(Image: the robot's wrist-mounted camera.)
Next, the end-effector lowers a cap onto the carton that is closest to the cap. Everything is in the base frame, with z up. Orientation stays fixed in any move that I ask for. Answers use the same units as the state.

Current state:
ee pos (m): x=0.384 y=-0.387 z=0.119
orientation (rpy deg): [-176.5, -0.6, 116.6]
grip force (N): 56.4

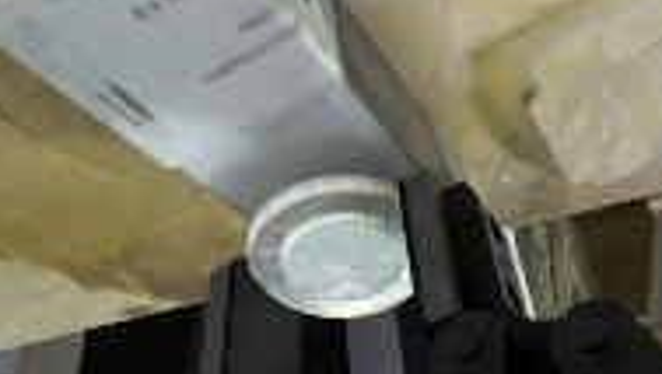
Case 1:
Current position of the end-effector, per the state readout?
x=0.384 y=-0.387 z=0.119
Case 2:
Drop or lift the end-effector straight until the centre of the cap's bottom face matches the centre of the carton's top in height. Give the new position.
x=0.384 y=-0.387 z=0.112
